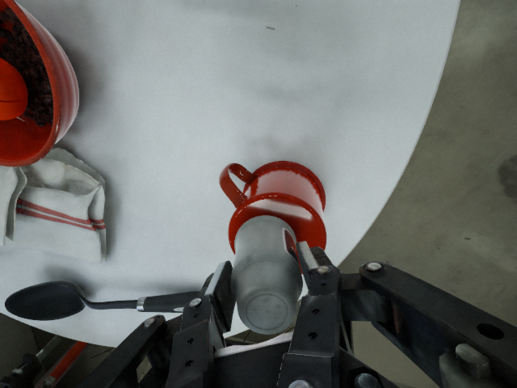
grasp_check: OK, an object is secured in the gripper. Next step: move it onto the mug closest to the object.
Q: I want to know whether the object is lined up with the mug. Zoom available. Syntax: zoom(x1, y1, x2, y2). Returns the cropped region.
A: zoom(130, 140, 360, 370)
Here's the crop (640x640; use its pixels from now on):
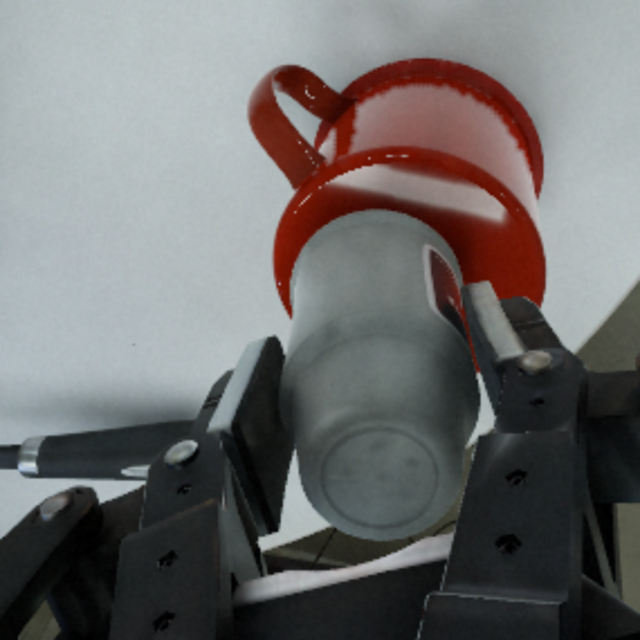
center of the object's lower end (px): x=376, y=288
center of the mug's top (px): x=402, y=281
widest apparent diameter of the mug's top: 271 px
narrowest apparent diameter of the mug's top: 228 px
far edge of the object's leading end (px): x=362, y=362
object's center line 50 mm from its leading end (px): x=376, y=401
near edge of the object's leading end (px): x=391, y=208
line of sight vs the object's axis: 26°
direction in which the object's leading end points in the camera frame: [0.03, -0.24, 0.97]
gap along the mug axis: 11.0 mm
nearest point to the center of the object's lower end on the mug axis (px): x=398, y=304
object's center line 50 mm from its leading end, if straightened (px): x=341, y=430
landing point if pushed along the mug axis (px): x=381, y=266
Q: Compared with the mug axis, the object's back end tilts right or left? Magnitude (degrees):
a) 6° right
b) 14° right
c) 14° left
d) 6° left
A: a
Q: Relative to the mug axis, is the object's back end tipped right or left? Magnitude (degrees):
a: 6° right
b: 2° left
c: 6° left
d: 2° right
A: a
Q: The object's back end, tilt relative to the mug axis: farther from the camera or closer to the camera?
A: closer
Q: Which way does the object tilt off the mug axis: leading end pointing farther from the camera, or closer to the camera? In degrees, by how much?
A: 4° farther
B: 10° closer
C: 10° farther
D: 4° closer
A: C
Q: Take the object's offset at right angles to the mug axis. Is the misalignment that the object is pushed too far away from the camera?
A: No
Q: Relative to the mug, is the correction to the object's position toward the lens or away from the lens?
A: Away from the lens
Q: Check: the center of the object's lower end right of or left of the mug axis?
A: left
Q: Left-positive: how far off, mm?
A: 6.6 mm
